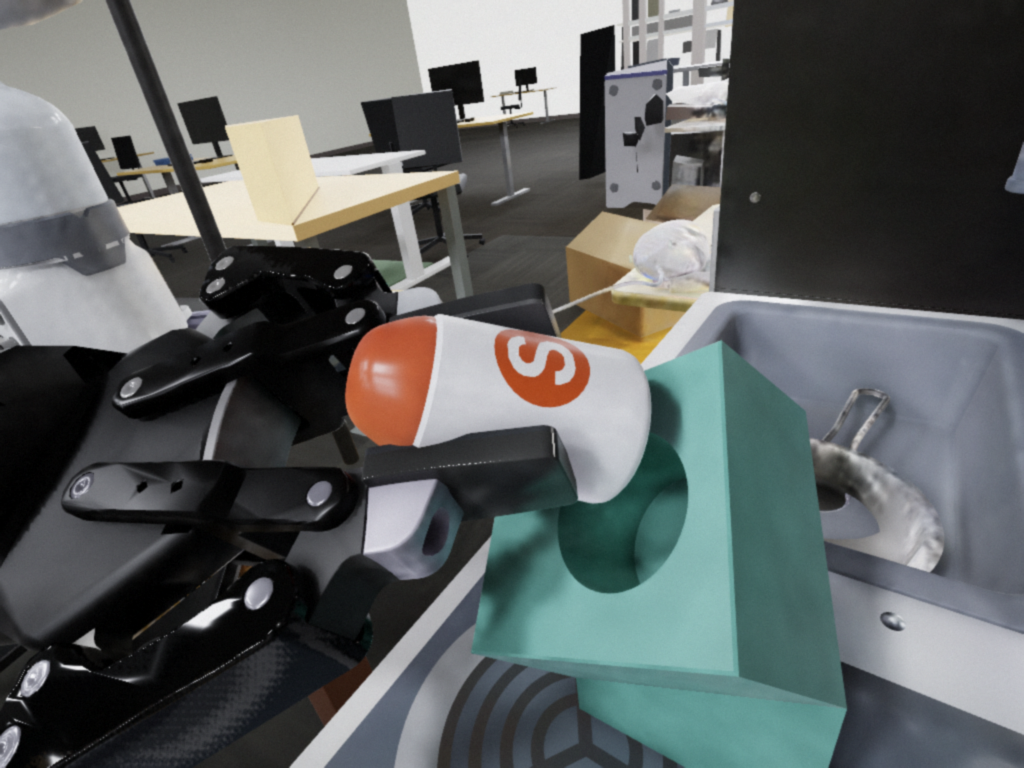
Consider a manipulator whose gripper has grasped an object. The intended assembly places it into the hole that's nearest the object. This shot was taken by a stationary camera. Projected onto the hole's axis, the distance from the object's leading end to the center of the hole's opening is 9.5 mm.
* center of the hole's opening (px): [616, 506]
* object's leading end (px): [610, 426]
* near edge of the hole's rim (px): [675, 545]
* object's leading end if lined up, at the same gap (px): [588, 493]
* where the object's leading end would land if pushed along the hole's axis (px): [636, 442]
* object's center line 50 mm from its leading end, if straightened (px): [434, 322]

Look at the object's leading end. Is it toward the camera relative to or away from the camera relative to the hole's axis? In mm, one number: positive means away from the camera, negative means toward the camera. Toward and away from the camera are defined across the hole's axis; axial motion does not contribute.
+3.8

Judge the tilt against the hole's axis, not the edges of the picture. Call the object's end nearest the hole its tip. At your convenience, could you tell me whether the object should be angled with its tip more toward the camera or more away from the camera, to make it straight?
Away
